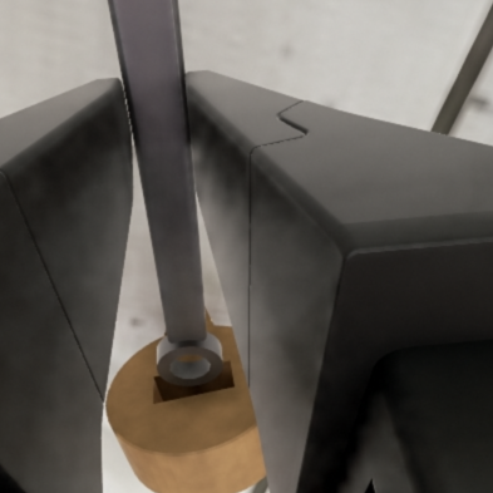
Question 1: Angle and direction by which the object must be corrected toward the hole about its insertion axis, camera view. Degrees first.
3° counterclockwise
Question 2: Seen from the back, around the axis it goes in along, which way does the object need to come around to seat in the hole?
Counterclockwise
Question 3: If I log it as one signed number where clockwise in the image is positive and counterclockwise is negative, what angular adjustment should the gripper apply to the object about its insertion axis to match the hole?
-3°
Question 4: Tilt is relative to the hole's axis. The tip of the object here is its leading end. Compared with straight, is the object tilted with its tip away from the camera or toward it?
It's tilted with its tip away from the camera.
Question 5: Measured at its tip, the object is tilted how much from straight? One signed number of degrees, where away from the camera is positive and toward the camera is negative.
+13°
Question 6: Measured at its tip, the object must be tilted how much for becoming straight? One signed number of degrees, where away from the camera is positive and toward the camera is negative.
-13°
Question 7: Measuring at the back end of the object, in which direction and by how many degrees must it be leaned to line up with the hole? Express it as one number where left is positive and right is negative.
+5°
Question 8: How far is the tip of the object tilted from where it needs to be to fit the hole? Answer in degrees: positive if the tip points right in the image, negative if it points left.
-5°
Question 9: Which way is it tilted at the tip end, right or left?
left
